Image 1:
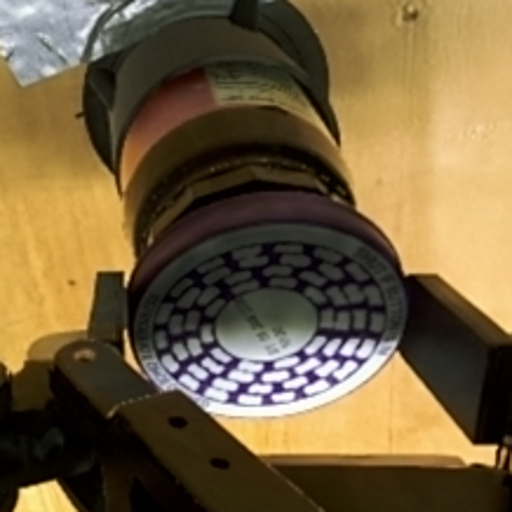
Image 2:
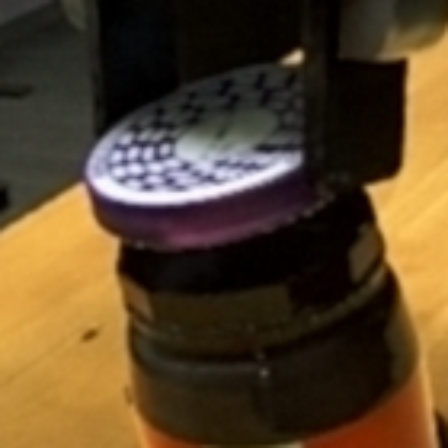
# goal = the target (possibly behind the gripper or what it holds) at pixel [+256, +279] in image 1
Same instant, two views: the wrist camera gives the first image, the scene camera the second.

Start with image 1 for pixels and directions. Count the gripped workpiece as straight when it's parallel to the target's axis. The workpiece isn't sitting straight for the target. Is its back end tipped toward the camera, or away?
Away

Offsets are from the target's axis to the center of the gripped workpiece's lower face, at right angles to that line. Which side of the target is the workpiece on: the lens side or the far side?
the lens side

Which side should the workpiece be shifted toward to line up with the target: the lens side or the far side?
the far side
